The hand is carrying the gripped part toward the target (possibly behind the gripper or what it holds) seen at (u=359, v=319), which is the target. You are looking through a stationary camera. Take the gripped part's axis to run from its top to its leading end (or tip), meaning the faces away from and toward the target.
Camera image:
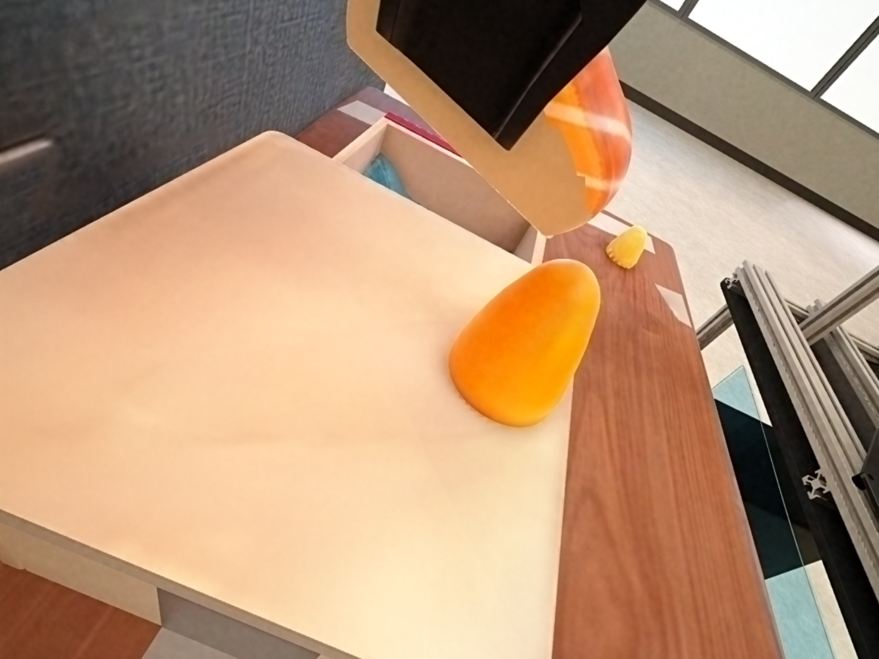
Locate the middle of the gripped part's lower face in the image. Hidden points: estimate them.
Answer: [476, 122]

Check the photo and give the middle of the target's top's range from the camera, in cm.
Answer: 13.9 cm

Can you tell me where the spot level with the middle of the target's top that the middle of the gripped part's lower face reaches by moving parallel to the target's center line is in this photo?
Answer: [381, 335]

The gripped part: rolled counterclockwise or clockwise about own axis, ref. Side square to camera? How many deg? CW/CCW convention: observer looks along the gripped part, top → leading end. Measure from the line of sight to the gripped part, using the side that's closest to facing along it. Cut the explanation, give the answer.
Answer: Counterclockwise, 2 degrees

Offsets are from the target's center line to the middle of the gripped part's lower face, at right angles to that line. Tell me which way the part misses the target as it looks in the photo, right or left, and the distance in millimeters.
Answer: Right, 7.7 millimeters

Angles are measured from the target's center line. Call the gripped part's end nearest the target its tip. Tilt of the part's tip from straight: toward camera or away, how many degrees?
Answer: Away, 10°

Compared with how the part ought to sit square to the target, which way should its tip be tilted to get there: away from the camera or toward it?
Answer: Toward it

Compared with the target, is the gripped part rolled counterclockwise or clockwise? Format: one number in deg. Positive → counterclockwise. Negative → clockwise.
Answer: -1

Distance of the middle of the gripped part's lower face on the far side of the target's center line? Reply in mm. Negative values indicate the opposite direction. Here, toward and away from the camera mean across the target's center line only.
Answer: -2.9

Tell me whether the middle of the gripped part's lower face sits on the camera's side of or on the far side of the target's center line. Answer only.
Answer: Camera's side

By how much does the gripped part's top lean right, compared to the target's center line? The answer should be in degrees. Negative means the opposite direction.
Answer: 16
